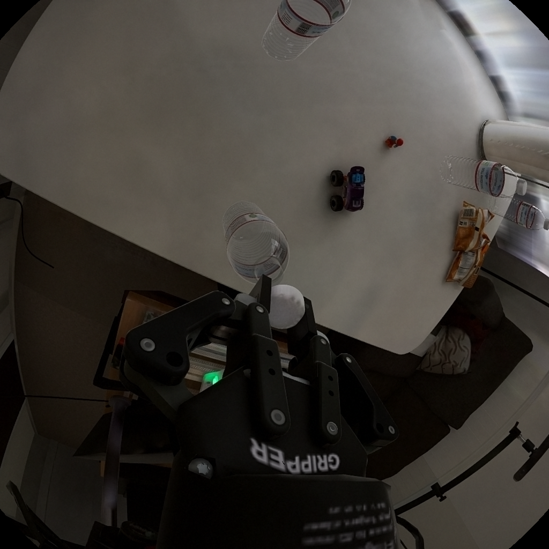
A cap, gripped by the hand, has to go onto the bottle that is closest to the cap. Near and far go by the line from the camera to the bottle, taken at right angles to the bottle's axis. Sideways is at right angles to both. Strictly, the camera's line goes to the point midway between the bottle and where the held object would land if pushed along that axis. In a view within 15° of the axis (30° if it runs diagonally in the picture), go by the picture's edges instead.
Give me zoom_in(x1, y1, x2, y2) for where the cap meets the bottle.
zoom_in(210, 210, 330, 330)
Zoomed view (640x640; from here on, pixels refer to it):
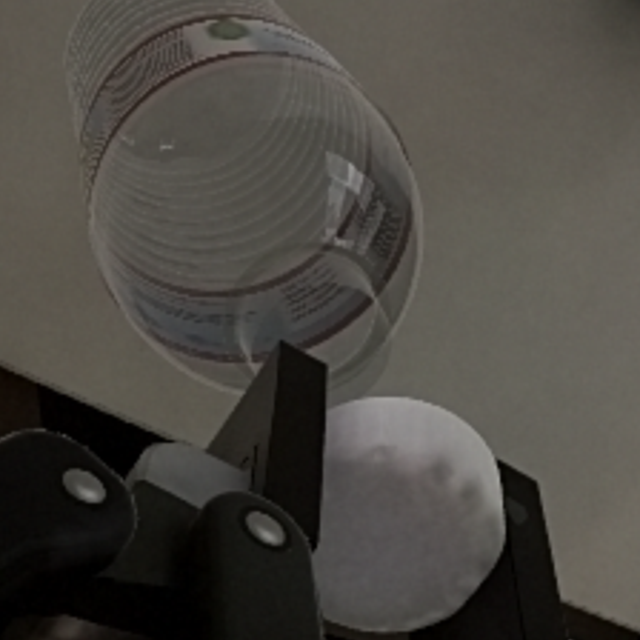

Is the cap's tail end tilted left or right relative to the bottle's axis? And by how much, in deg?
Left, 14 degrees

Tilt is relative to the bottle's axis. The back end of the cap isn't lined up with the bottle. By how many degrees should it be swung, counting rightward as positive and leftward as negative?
+14°

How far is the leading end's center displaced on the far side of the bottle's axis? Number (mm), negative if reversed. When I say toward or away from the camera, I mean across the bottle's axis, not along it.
-4.4
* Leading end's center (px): [385, 493]
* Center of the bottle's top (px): [322, 349]
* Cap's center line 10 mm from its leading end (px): [387, 541]
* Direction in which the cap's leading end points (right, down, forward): [0.01, -0.46, 0.89]
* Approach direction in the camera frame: [-0.24, -0.45, 0.86]
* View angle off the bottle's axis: 31 degrees
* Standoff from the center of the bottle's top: 45.6 mm
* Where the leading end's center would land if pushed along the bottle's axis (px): [305, 330]
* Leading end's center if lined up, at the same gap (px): [405, 514]
